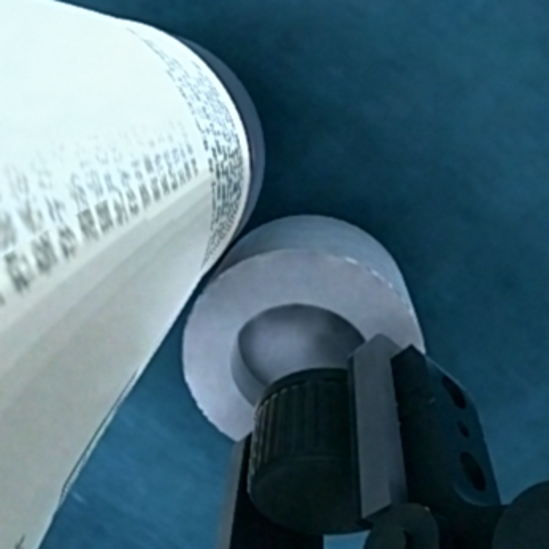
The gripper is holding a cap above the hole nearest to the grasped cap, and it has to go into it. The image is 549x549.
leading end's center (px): [329, 420]
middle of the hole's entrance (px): [301, 369]
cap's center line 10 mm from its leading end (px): [329, 459]
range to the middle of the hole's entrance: 11.0 cm
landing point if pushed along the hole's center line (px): [329, 386]

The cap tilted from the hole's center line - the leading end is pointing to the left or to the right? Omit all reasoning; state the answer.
left

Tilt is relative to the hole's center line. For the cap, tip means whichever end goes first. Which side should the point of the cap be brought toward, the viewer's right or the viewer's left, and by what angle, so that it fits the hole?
The viewer's right, 2°

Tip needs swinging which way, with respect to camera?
Away from the camera.

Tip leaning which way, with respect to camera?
Toward the camera.

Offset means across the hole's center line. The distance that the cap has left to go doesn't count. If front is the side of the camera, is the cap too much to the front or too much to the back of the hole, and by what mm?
Too much to the back, 4.2 mm.

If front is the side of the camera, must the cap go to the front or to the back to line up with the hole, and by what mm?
To the front, 4.2 mm.

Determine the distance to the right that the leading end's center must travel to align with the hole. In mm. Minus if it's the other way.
-6.6

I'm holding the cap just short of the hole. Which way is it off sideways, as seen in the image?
Right.
